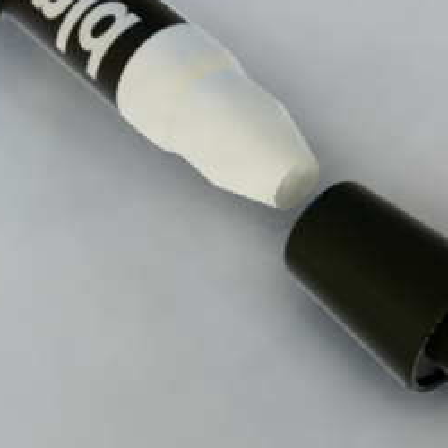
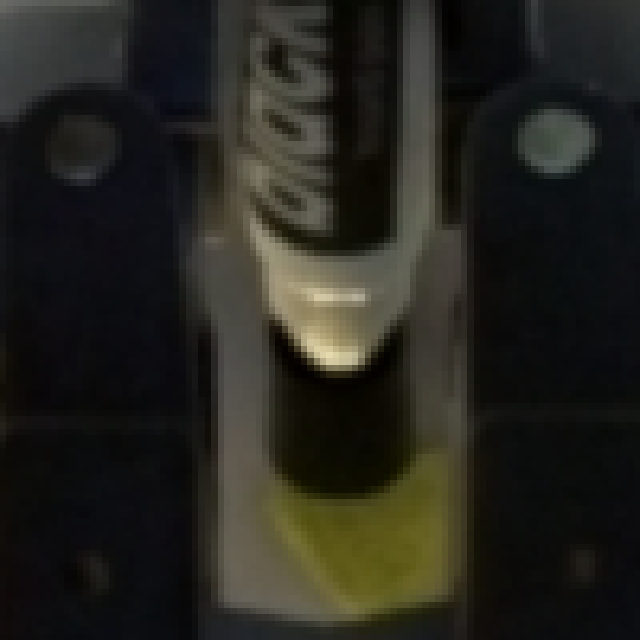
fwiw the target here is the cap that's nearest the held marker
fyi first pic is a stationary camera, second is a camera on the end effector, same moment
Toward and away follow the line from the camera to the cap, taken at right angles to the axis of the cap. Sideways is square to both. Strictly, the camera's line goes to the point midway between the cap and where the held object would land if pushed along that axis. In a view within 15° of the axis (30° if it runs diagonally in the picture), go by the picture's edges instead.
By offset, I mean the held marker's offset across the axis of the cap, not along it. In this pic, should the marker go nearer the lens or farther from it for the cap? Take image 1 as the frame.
Farther
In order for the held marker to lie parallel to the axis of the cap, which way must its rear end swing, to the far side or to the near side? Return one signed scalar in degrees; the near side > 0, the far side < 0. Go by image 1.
-1
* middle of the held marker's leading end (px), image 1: [297, 184]
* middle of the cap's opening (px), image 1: [326, 229]
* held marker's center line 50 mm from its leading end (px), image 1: [82, 7]
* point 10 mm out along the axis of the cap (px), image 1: [274, 189]
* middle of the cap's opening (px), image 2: [337, 331]
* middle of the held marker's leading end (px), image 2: [338, 334]
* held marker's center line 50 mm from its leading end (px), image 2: [336, 39]
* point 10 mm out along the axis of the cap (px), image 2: [335, 279]
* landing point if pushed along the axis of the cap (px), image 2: [340, 362]
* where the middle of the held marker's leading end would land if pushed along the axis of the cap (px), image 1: [327, 207]
